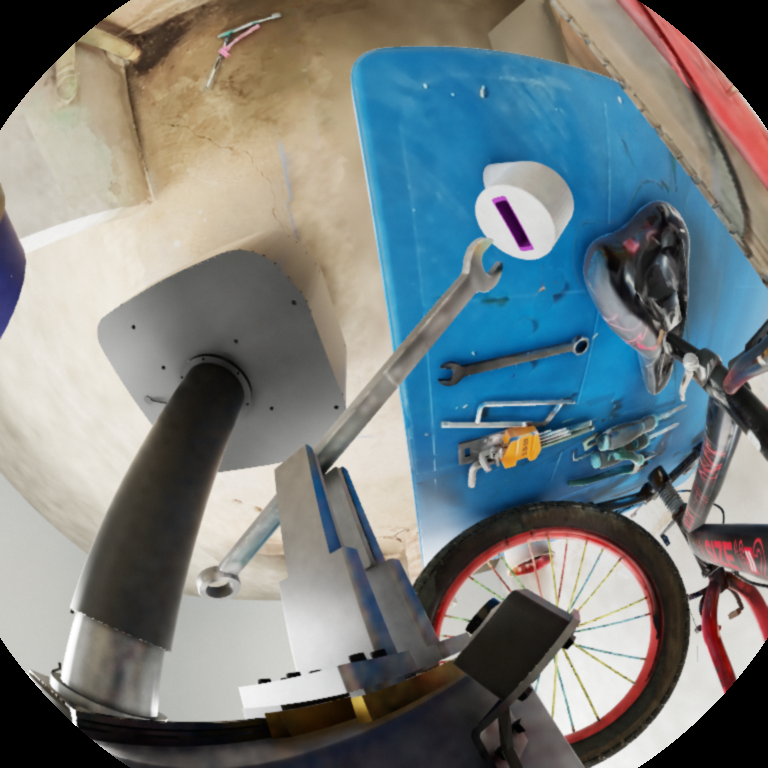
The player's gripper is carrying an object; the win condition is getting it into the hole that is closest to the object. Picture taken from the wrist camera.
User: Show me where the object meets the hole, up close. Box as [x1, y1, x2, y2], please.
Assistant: [330, 130, 600, 400]
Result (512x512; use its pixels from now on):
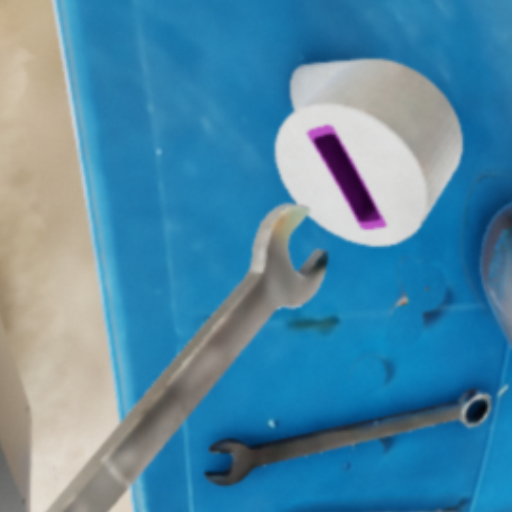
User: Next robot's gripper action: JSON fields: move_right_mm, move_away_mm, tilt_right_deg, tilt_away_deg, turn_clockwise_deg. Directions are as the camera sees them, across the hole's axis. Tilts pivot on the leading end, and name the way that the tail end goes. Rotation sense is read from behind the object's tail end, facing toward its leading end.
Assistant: {"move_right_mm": -1.7, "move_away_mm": 3.2, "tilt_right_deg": 1, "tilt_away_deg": -3, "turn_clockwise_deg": -12}
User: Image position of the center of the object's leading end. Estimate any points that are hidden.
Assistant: (314, 229)
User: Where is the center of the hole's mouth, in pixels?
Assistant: (348, 179)
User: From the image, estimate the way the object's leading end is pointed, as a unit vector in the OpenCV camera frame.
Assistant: [0.64, -0.76, 0.13]
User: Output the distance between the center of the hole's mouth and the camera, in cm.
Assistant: 19.8 cm
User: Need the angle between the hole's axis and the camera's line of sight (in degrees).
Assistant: 42
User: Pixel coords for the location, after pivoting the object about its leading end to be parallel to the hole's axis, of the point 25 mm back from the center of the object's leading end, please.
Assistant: (269, 284)
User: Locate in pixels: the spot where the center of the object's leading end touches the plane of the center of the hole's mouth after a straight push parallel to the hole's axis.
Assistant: (356, 177)
